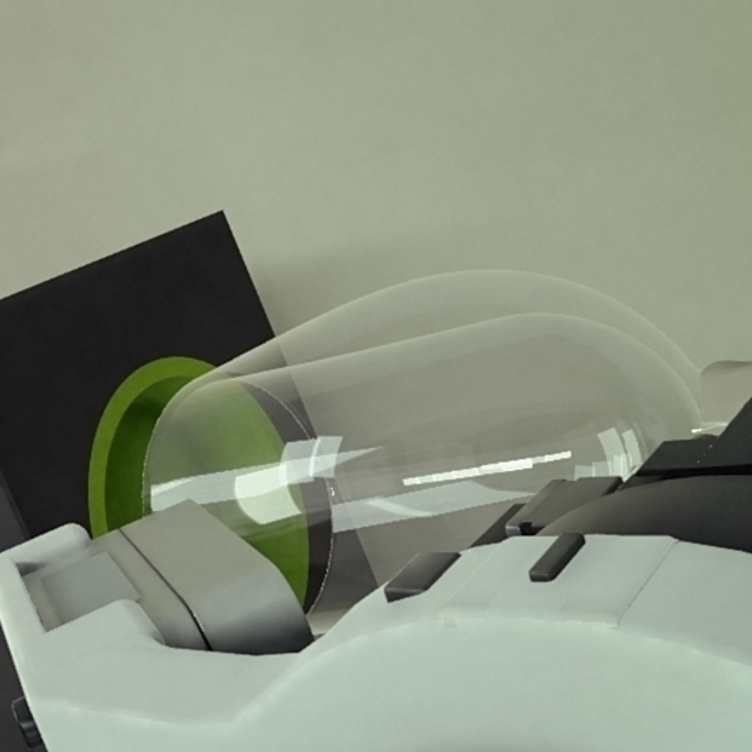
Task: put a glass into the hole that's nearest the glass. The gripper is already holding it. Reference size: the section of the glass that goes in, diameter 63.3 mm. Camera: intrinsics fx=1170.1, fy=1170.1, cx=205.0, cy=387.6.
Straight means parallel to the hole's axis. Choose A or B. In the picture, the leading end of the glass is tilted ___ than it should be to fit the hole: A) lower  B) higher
B

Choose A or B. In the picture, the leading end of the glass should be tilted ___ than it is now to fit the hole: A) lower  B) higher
A

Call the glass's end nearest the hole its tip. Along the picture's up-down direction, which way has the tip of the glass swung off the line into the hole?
Upward

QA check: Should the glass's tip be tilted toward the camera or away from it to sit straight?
The tip should be tilted 5° toward the camera.

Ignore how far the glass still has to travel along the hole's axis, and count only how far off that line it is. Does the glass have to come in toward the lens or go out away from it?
out
